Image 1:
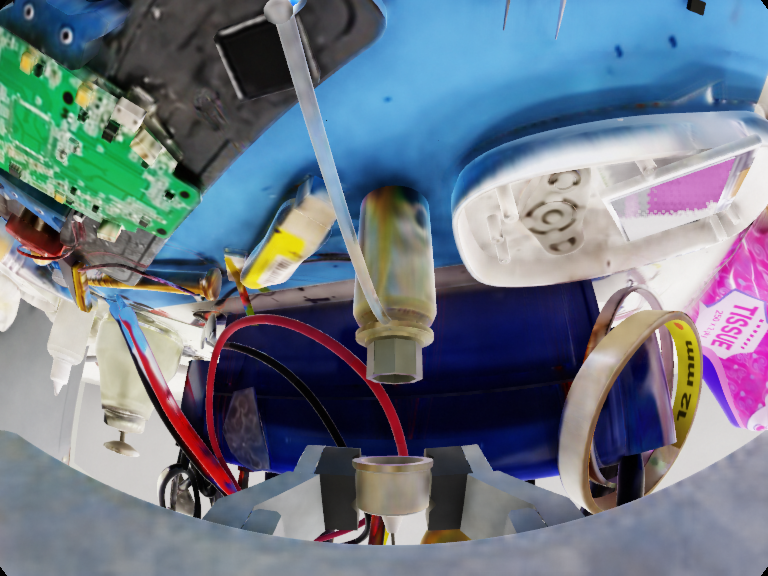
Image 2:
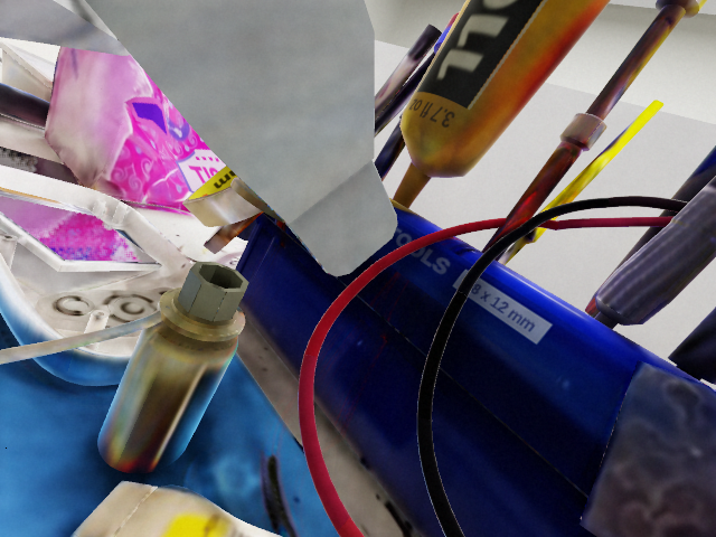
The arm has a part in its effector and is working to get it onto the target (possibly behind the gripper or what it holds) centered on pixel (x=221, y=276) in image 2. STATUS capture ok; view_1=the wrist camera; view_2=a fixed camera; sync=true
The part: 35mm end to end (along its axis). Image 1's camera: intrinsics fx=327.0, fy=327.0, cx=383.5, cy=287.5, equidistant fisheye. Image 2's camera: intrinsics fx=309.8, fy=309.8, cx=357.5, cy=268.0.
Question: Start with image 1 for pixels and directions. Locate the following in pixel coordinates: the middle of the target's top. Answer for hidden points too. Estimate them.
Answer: (394,378)
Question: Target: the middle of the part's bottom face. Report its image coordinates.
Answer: (392,460)
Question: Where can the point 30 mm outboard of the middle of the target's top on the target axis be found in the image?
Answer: (393,500)
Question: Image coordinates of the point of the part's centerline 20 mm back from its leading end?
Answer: (392,534)
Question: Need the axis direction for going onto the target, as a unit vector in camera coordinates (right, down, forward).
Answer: [0.02, -0.88, 0.47]
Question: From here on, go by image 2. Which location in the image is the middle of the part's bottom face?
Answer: (271,207)
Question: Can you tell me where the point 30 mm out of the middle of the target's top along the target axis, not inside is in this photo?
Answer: (274,160)
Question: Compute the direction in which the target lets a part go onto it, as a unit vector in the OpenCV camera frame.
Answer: [-0.49, 0.84, 0.24]
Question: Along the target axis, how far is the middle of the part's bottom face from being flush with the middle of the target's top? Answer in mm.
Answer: 20 mm
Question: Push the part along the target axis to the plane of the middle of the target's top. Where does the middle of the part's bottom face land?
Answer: (237,279)
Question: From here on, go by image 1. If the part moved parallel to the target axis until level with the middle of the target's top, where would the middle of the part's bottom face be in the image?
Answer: (393,381)
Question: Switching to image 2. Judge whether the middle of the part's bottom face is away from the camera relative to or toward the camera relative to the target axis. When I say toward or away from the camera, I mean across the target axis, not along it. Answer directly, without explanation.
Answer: Away
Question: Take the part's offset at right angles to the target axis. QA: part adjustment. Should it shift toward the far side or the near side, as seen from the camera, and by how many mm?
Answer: Near side, 1 mm
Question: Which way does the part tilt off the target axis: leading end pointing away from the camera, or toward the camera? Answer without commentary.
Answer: Toward
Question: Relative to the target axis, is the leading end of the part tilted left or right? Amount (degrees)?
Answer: Left, 4°
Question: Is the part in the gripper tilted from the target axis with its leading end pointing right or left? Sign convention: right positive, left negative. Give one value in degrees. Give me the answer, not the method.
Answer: -4
